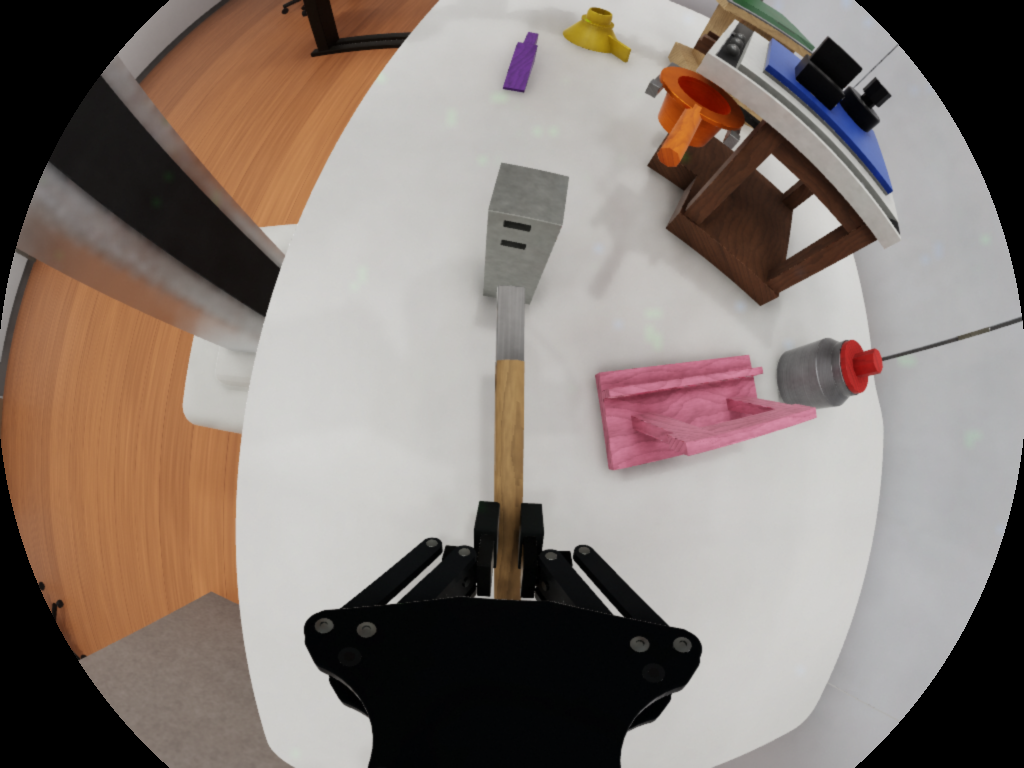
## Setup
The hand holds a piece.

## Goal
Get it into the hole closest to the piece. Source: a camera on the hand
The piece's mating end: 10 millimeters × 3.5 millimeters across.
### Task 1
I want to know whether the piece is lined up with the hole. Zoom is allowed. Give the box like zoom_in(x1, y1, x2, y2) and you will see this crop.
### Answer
zoom_in(440, 180, 670, 410)
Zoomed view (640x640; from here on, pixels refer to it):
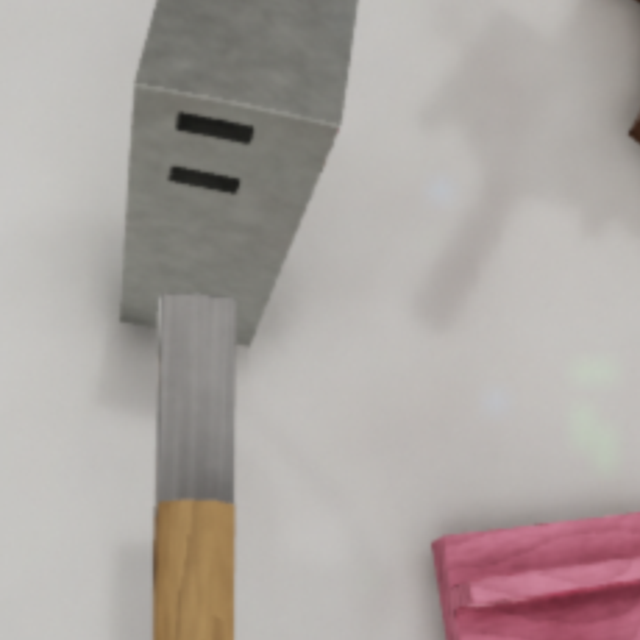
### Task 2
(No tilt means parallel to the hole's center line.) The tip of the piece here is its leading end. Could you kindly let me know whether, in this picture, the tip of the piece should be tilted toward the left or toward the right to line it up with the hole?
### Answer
The tip should be tilted toward the right.
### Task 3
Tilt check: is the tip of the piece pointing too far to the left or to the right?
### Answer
left
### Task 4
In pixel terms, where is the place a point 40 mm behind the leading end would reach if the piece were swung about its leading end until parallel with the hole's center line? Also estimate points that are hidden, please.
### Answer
[141, 589]
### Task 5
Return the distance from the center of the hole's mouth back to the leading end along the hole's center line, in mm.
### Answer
28.5 mm
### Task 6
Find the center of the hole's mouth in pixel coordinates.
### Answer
[214, 128]
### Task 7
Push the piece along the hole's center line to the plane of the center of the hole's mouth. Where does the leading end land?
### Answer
[230, 128]
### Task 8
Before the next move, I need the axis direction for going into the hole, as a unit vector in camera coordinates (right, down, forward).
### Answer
[0.17, -0.97, 0.16]
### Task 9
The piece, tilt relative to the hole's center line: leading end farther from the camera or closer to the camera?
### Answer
Closer
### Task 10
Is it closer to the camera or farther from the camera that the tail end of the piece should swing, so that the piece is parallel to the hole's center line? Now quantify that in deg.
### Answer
Closer, 6 degrees
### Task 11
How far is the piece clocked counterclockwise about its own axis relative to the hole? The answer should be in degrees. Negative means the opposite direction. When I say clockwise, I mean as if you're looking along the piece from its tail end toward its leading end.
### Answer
-5
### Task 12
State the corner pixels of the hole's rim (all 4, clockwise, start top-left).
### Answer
[177, 111], [255, 126], [250, 144], [174, 129]
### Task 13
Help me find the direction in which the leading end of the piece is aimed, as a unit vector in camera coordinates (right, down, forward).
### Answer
[0.01, -1.00, 0.05]
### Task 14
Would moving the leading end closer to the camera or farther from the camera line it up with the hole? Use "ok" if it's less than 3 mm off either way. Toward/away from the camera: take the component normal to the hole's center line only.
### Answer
ok
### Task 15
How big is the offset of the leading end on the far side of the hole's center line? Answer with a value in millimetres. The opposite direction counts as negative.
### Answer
-0.8
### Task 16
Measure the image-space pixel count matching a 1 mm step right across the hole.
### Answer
6.9
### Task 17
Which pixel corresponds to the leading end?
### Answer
[196, 297]
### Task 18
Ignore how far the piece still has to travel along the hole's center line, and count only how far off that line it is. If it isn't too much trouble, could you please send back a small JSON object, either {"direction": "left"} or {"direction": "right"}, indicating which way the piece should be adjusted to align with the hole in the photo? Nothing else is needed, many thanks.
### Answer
{"direction": "left"}
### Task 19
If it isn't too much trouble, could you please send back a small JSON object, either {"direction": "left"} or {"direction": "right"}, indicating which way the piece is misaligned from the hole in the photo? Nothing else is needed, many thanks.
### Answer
{"direction": "right"}
